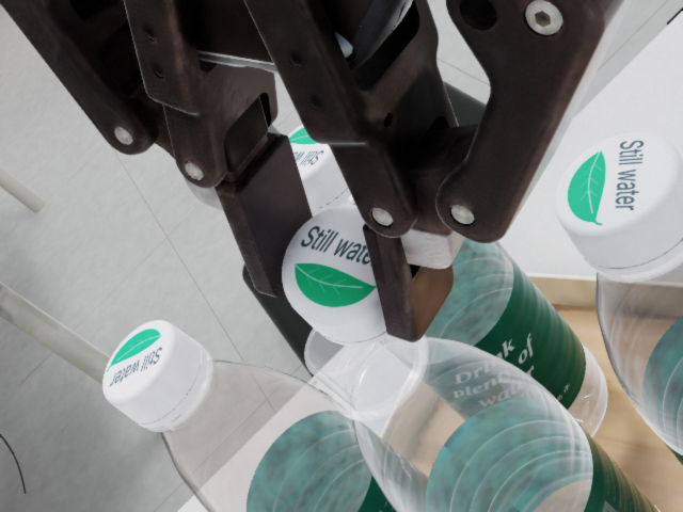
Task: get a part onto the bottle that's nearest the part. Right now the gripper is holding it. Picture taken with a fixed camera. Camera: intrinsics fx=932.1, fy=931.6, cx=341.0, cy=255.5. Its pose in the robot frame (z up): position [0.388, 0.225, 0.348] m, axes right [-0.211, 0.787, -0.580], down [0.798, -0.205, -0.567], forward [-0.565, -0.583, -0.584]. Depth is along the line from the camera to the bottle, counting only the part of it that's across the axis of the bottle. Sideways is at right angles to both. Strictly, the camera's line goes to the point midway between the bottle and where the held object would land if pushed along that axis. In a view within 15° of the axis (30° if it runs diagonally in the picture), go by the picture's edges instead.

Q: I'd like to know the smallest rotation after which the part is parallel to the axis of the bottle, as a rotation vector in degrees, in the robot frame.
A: [17, -15, 0]
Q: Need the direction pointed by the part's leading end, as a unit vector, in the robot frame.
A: [-0.26, -0.28, -0.92]
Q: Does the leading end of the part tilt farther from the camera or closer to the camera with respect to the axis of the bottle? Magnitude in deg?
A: farther, 23°
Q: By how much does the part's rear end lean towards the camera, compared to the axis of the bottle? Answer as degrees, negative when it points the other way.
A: 23
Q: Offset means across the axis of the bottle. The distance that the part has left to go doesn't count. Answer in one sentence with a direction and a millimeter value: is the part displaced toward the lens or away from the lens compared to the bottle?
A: It is displaced 5.5 mm toward the lens.
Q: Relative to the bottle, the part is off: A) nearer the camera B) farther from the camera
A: A
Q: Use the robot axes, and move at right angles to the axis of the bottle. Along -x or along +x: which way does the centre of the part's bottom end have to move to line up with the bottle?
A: +x
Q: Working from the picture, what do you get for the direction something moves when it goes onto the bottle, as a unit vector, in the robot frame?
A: [0.00, 0.00, -1.00]
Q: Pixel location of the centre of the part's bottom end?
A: x=362, y=285
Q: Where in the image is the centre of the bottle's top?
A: x=341, y=336
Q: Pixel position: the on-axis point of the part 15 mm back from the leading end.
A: x=340, y=263
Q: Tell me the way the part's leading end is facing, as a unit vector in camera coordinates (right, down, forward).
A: [0.37, 0.37, 0.85]
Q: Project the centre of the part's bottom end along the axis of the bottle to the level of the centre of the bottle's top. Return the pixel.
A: x=386, y=308
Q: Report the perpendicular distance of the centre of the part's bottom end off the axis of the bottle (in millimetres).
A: 14.4 mm
